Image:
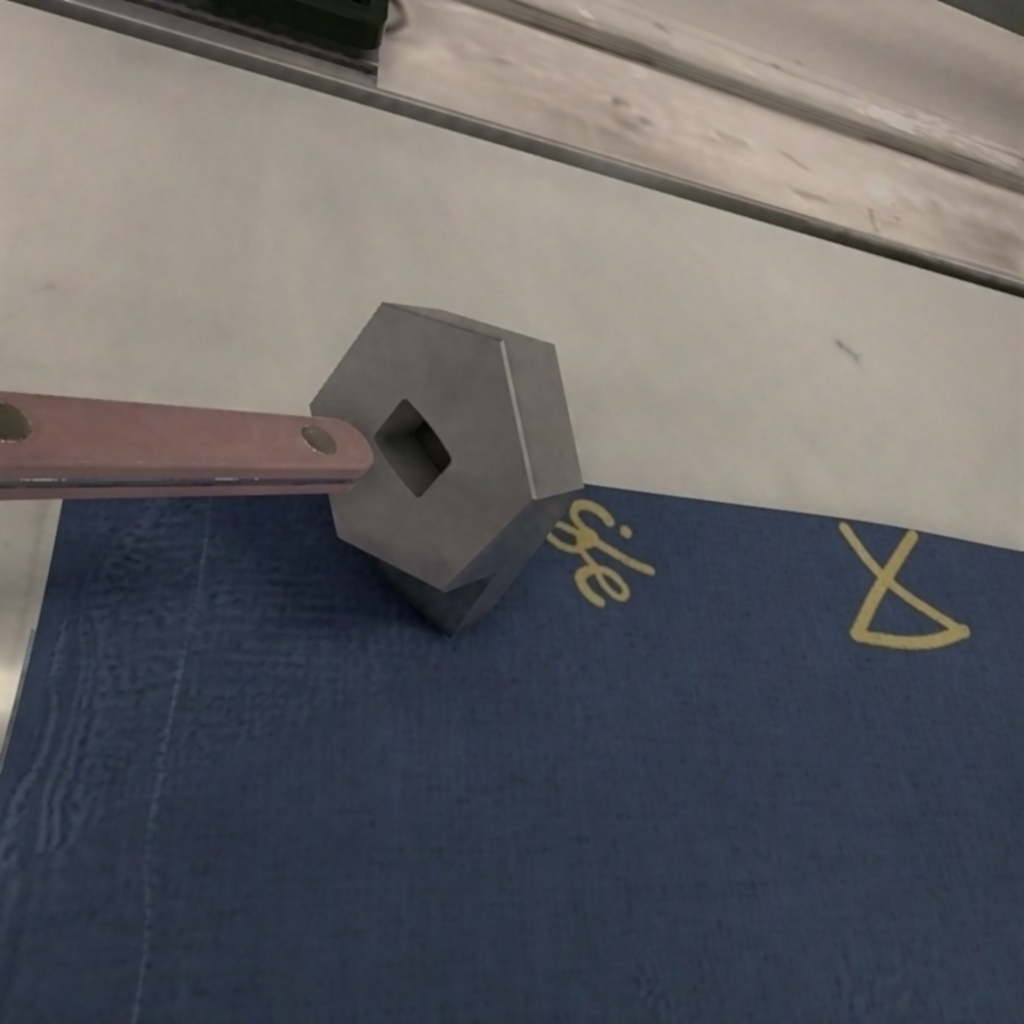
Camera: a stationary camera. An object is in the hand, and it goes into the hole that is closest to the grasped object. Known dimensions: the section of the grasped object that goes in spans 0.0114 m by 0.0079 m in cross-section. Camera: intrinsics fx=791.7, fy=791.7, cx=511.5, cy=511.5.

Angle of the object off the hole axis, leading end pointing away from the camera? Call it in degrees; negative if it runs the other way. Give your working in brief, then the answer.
If it were straight, the object would be seen about 43° from end-on
It's seen about 46° from end-on
Its rear end leans 46 - 43 = 3° away from the camera, so its leading end points towards the camera
So: -3
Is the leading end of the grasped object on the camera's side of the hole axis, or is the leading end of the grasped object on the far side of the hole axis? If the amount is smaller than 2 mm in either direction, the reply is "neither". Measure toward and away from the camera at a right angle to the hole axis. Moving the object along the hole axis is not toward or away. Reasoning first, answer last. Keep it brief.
Leading end at (358, 456), hole at (411, 448)
Gap along the axis ≈ 14.1 mm
Pushed straight in, it lands at (409, 450)
Its miss has a component of 2.8 px away from the camera
Scale that way ≈ 4.08 px/mm
Offset = 2.8 / 4.08 = 0.7 mm
So: neither
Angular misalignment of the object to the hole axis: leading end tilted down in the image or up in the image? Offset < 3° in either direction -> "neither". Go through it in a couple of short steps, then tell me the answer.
Leading end at (358, 456)
50 mm back along its center line: (64, 448)
If it were straight, that would be at (80, 488)
The difference has a component of 42.3 px up in the image
At about 8.11 px/mm, that's 42.3 / 8.11 = 5.2 mm
Its rear end leans asin(5.2 / 50) = 6° that way, so its leading end points down in the image
So: down
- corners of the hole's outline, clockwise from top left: (406, 394), (454, 458), (416, 501), (370, 439)
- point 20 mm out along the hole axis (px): (337, 456)
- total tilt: 7°
